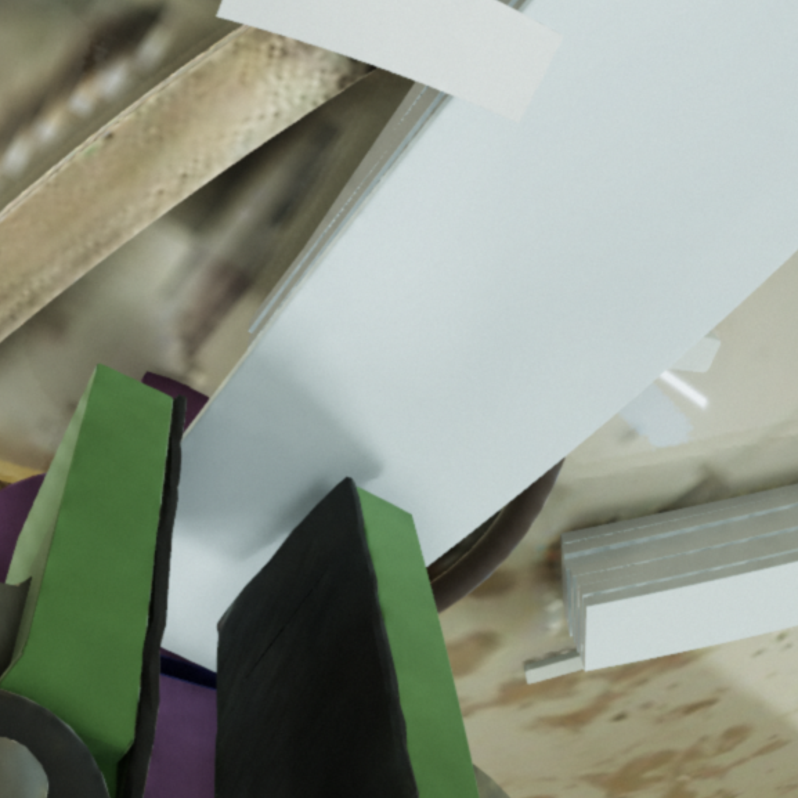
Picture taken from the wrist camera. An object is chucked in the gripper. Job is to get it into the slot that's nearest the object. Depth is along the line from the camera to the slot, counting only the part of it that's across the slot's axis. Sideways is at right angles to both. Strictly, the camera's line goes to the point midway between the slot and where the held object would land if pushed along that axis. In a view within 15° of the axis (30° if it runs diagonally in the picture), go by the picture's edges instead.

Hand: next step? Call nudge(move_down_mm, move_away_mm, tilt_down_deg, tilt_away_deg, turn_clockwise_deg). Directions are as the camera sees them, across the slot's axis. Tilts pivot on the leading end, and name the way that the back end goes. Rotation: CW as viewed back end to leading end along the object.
nudge(0.3, -2.1, 1, -4, -8)
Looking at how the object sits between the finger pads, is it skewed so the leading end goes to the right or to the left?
left
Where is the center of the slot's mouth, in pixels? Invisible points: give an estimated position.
[149, 661]
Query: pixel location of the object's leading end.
[164, 644]
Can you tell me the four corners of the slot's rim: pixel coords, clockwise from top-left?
[41, 619], [250, 682], [249, 698], [38, 636]
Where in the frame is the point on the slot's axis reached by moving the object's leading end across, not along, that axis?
[156, 655]
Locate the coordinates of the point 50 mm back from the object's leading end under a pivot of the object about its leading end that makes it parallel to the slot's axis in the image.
[403, 419]
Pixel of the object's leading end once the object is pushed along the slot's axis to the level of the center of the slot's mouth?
[157, 651]
